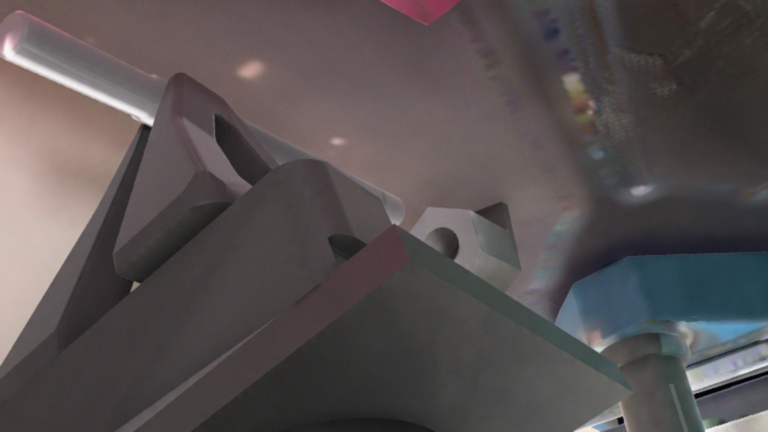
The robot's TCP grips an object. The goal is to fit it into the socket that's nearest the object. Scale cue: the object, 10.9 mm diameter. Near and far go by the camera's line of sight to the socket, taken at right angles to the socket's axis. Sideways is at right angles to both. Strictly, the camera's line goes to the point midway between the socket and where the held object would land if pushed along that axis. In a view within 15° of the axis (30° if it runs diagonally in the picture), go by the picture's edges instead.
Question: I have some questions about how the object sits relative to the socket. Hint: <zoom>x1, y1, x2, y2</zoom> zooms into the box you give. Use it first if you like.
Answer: <zoom>340, 160, 480, 300</zoom>
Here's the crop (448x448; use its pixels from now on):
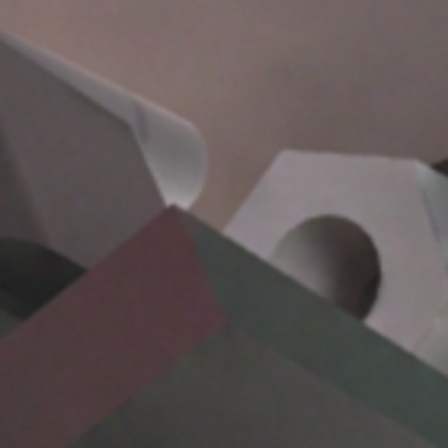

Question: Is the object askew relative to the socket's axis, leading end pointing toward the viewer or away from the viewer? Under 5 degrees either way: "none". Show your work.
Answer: Leading end at (164, 171)
10 mm back along its center line: (111, 145)
If it were straight, that would be at (110, 145)
The difference has a component of 0.7 px toward the viewer
At about 8.2 px/mm, that's 0.7 / 8.2 = 0.1 mm
Its tail end leans asin(0.1 / 10) = 1° that way, so its leading end points away from the viewer
Final answer: none

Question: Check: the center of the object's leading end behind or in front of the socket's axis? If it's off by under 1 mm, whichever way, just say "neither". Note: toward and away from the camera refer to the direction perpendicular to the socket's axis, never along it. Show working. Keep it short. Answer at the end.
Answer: Leading end at (164, 171), socket at (321, 280)
Gap along the axis ≈ 23.7 mm
Pushed straight in, it lands at (281, 225)
Its miss has a component of 59.1 px away from the viewer
Scale that way ≈ 7.93 px/mm
Offset = 59.1 / 7.93 = 7.5 mm
Final answer: Behind

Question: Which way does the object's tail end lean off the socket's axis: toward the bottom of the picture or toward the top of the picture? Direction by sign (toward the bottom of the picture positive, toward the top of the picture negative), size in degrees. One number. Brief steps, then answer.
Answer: Leading end at (164, 171)
10 mm back along its center line: (111, 145)
If it were straight, that would be at (110, 145)
The difference has a component of 0.0 px toward the bottom of the picture
At about 10.27 px/mm, that's 0.0 / 10.27 = 0.0 mm
Its tail end leans asin(0.0 / 10) = 0° that way
Final answer: 0

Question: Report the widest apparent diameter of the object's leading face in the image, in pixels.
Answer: 108 px

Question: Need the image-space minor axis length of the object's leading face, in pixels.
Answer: 88 px

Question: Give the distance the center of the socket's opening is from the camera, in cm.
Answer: 28.6 cm

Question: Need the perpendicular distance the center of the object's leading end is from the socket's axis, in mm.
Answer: 8.2 mm
